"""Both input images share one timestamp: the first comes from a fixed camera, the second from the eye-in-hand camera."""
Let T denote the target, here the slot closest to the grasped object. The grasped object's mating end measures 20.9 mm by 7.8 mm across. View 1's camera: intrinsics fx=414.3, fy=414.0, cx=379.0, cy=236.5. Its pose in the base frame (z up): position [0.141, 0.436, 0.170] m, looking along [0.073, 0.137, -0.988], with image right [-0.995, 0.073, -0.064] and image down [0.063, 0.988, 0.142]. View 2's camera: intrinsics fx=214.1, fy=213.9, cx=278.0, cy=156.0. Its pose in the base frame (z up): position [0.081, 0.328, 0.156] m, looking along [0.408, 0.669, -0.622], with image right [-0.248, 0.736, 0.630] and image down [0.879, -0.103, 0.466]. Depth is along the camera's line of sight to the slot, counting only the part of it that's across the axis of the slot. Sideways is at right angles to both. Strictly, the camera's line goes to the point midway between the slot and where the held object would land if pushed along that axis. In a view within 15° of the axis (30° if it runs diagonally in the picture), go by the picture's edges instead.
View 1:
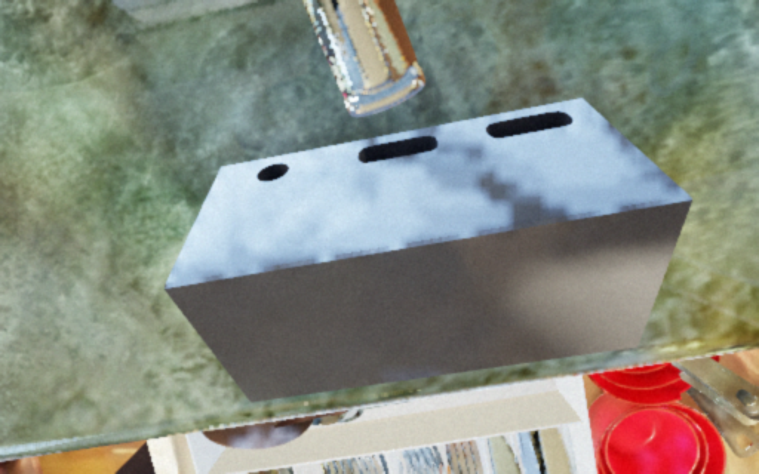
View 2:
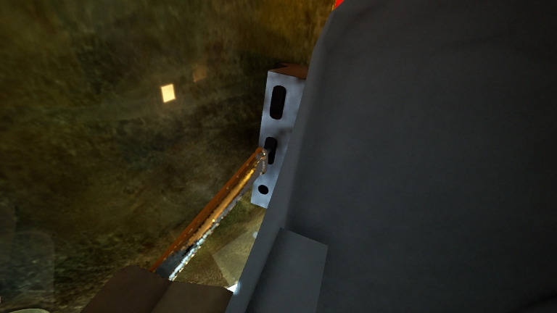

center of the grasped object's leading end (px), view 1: (390, 106)
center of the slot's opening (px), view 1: (397, 148)
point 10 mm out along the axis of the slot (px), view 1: (391, 114)
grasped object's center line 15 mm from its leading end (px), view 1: (367, 47)
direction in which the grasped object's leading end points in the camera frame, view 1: [0.39, 0.76, 0.52]
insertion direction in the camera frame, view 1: [0.18, 0.75, 0.64]
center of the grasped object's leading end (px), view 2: (263, 158)
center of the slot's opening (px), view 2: (269, 151)
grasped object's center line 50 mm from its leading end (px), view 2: (217, 212)
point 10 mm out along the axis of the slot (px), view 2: (264, 156)
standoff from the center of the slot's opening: 12.5 mm
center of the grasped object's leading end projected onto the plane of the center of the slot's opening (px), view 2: (270, 150)
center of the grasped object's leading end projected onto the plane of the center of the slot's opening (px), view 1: (398, 149)
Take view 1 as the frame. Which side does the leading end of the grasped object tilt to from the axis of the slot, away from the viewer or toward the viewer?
toward
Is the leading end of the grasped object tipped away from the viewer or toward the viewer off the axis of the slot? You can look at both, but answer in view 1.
toward
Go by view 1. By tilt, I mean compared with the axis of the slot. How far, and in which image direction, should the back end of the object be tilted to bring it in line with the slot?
12.1° to the right
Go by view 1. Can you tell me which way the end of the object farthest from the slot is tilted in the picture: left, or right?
Left
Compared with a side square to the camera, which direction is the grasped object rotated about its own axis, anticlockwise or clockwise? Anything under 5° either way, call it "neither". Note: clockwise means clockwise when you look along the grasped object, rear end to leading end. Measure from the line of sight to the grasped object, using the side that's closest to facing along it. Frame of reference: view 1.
neither
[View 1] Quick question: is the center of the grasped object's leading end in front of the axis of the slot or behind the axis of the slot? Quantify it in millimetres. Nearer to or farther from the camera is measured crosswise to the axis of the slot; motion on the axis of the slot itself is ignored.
in front, 0.3 mm
